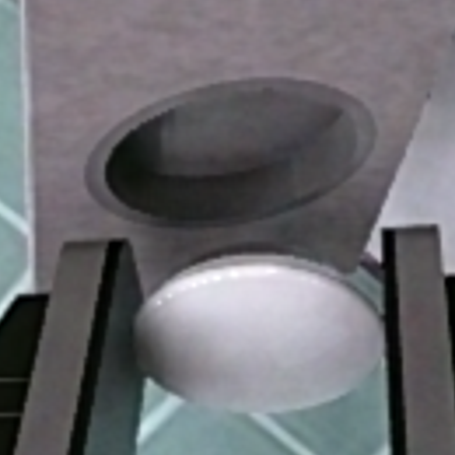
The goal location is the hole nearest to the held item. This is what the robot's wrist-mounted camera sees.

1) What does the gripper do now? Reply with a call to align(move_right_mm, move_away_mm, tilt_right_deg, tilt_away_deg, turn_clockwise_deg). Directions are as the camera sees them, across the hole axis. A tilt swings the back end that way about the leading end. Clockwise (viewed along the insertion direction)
align(-0.6, -8.6, 10, 12, 0)
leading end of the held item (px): (262, 290)
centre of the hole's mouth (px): (234, 159)
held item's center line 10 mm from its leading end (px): (258, 365)
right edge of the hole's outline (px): (358, 135)
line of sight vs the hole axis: 61.0°
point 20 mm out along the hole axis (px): (260, 316)
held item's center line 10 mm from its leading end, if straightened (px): (276, 371)
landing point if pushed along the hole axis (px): (245, 191)
